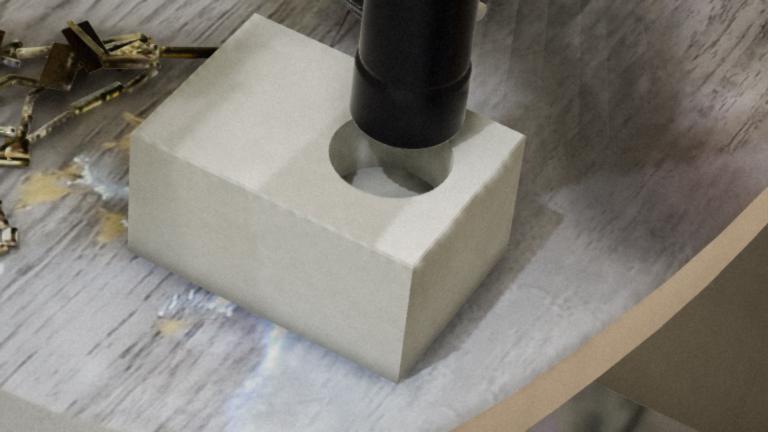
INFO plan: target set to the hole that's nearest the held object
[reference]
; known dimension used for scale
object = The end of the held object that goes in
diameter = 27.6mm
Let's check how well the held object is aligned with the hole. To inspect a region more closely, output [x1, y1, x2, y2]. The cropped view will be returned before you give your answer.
[200, 10, 490, 300]
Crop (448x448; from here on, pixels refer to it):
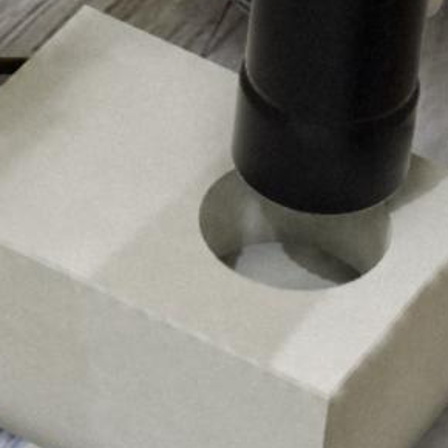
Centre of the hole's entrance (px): (295, 222)
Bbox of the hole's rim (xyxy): [198, 157, 391, 290]
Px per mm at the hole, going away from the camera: 4.4
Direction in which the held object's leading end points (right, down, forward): [-0.09, 0.72, 0.69]
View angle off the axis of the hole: 47.3 deg
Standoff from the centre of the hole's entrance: 3 mm
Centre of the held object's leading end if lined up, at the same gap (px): (297, 208)
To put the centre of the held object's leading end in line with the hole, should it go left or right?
Left
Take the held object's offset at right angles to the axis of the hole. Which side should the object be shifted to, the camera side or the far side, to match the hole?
The camera side, 12 mm.
